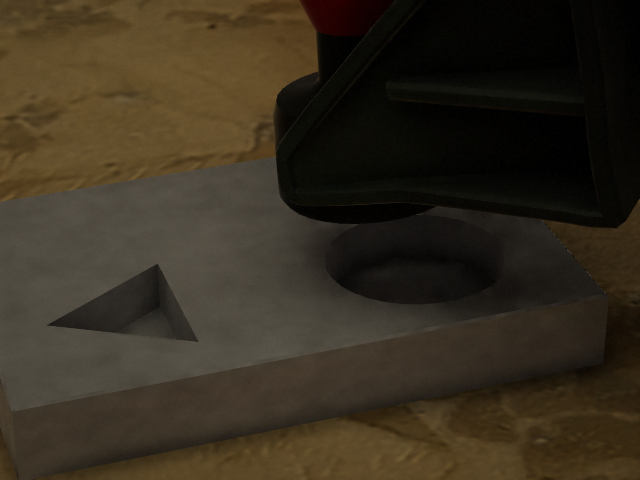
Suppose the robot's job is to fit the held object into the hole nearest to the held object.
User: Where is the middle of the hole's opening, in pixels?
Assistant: (416, 258)
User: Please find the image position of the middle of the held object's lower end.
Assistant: (371, 188)
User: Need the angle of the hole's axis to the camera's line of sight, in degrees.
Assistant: 59°
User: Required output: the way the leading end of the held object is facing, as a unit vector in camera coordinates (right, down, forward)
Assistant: [0.08, 0.90, 0.44]
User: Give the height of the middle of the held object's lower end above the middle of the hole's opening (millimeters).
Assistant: 19 mm
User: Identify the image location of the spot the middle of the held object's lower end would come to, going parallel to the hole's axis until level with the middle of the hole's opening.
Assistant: (370, 265)
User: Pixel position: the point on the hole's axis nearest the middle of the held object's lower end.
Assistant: (418, 181)
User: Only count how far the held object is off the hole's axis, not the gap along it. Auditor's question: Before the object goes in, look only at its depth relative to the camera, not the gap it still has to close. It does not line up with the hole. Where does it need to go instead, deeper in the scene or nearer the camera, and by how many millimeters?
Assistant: Deeper in the scene, 3 mm
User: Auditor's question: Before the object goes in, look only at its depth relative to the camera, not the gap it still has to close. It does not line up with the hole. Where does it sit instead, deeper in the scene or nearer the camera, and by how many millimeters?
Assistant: Nearer the camera, 3 mm
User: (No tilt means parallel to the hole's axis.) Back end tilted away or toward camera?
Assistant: away
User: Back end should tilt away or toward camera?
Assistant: toward
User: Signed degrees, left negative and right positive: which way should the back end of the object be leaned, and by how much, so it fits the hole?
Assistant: +5°
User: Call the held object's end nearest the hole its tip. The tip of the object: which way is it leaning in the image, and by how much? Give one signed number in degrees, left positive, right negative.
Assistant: -5°
